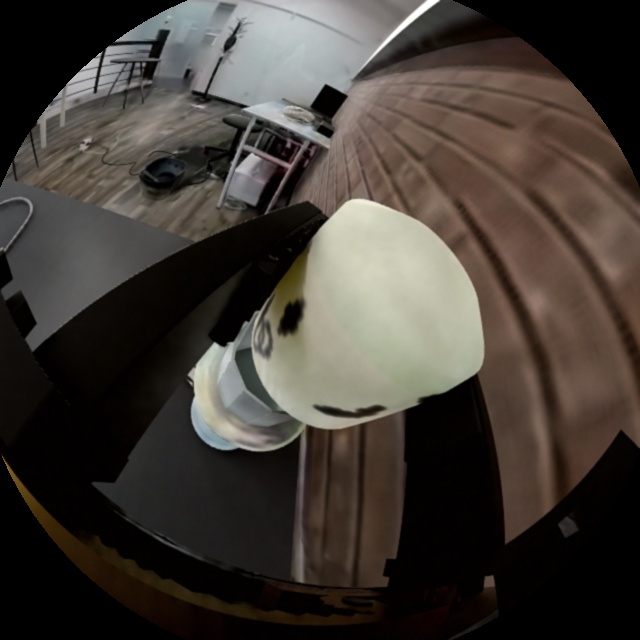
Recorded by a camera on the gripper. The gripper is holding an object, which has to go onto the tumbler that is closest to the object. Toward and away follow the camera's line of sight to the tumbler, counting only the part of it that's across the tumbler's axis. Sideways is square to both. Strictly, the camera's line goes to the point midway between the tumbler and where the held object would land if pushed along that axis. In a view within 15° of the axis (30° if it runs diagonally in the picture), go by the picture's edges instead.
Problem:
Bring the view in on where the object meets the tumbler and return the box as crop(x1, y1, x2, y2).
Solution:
crop(170, 130, 540, 500)
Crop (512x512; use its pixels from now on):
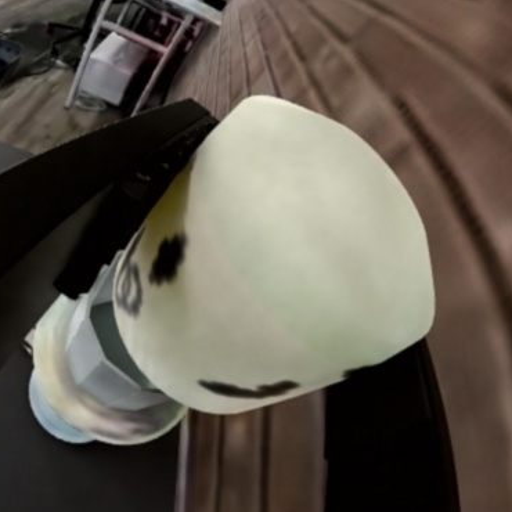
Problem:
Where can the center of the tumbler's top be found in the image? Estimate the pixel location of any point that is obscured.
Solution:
(165, 315)
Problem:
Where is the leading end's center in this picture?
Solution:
(217, 306)
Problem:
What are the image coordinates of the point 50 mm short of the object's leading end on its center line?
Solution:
(342, 211)
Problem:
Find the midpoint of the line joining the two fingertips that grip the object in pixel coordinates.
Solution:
(283, 239)
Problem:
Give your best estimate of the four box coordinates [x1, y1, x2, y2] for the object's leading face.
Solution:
[112, 218, 295, 413]
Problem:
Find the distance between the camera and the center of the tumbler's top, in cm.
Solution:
11.9 cm
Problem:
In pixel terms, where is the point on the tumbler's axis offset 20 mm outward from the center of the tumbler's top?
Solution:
(191, 292)
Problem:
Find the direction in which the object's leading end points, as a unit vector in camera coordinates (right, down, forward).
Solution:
[-0.50, 0.48, 0.72]
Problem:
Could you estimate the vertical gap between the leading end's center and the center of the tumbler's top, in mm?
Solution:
23.1 mm
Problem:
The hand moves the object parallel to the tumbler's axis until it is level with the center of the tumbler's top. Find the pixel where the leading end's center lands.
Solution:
(183, 330)
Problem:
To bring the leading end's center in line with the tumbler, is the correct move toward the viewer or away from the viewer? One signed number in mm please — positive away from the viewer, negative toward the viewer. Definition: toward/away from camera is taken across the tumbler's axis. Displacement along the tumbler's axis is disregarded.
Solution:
-2.0
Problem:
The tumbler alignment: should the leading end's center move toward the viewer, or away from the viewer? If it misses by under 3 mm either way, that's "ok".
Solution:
ok
